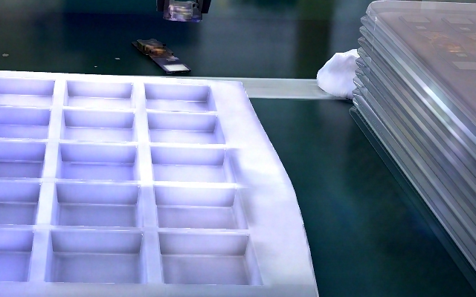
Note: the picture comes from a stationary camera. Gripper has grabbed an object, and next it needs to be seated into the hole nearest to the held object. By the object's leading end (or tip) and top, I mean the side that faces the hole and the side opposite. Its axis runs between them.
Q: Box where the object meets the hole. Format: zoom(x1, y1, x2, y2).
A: zoom(110, 0, 300, 190)
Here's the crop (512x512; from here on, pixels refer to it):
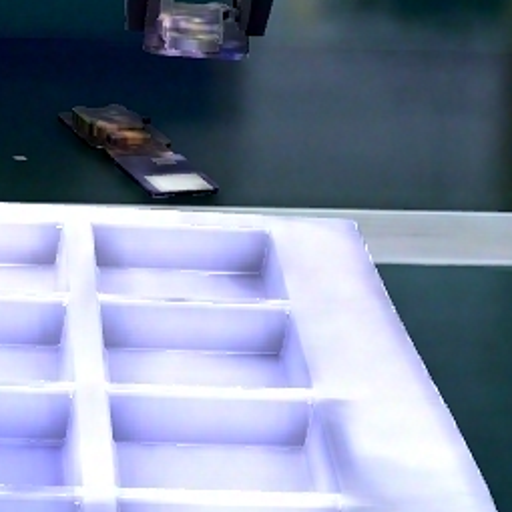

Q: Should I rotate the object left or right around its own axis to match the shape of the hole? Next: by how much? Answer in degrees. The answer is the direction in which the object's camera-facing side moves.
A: Right, 4 deg

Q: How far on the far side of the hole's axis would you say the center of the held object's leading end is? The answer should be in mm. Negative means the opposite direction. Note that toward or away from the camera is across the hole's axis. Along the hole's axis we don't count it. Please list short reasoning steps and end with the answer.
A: Leading end at (195, 34), hole at (186, 259)
Gap along the axis ≈ 55.7 mm
Pushed straight in, it lands at (183, 243)
Its miss has a component of 15.6 px to the far side
Scale that way ≈ 1.25 px/mm
Offset = 15.6 / 1.25 = 12.5 mm
So: 12.5
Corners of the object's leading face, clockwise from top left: (145, 9), (246, 17), (249, 61), (142, 53)
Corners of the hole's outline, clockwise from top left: (90, 221), (270, 228), (289, 299), (96, 292)
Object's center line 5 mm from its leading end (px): (197, 15)
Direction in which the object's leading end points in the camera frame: [-0.09, 0.92, 0.39]
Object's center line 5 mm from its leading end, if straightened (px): (197, 15)
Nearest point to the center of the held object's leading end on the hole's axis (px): (199, 47)
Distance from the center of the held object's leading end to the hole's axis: 12.5 mm
